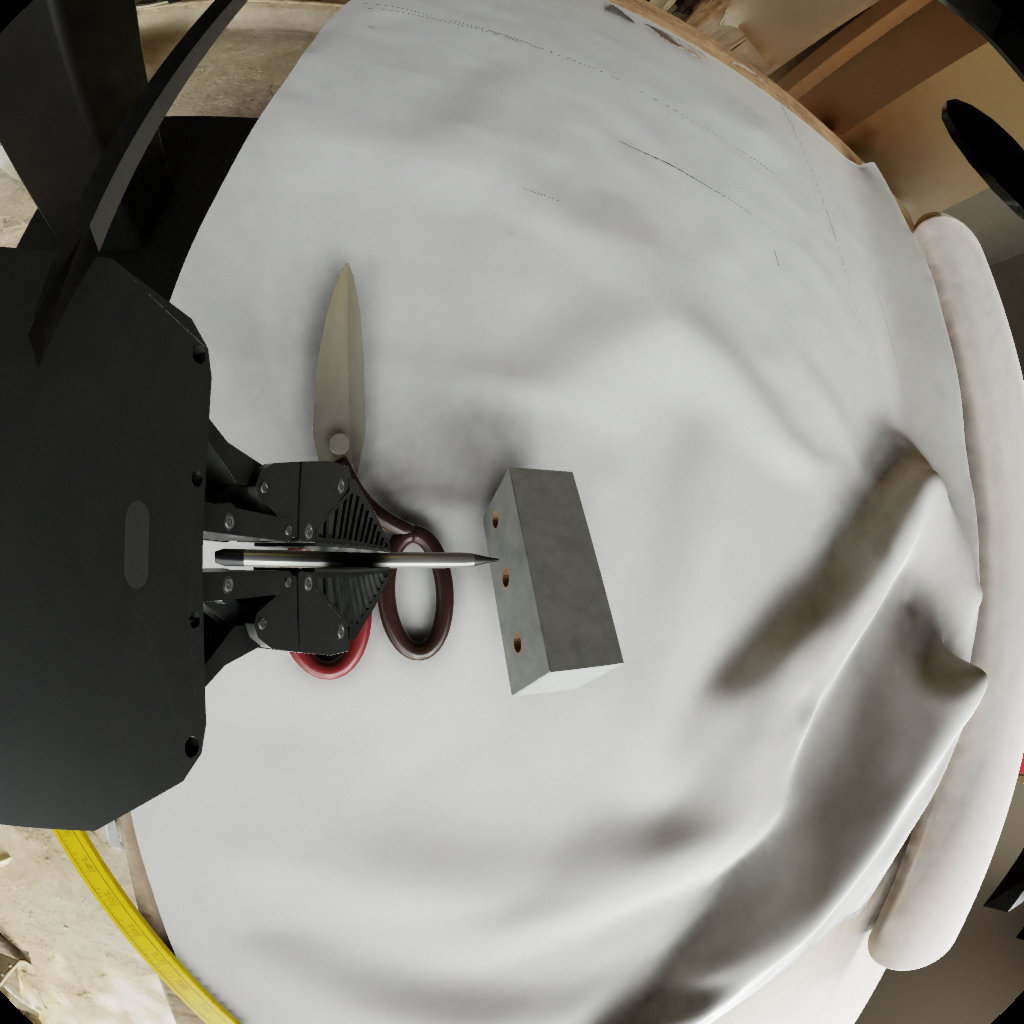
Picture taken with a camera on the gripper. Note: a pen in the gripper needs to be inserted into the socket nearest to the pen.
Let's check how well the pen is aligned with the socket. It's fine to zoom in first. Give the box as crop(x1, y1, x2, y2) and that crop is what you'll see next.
crop(440, 510, 540, 610)
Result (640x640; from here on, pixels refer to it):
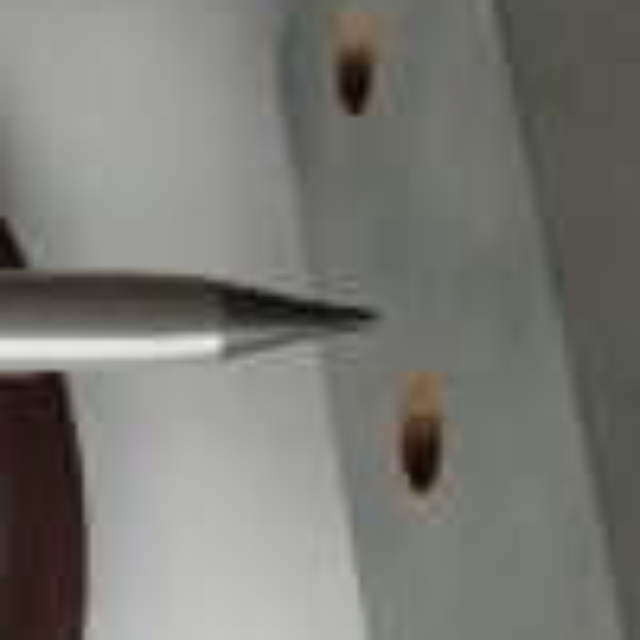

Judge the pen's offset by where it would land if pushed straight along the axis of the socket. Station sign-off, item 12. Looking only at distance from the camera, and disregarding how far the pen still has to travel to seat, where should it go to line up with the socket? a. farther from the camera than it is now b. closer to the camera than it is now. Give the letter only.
b

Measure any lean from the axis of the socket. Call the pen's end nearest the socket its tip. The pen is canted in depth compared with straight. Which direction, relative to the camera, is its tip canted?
Away from the camera

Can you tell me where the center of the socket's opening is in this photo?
(420, 435)

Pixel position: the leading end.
(377, 319)

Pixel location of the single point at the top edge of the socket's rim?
(420, 374)

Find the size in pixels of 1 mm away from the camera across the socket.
4.7

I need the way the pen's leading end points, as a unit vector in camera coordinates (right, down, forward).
[0.90, 0.03, 0.44]

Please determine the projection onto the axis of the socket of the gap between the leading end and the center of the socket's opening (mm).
1.8 mm

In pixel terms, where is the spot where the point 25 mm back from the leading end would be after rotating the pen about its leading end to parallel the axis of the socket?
(58, 317)

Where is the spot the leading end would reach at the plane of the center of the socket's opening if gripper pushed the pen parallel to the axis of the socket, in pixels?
(399, 319)

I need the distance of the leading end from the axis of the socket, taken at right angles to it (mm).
9.8 mm
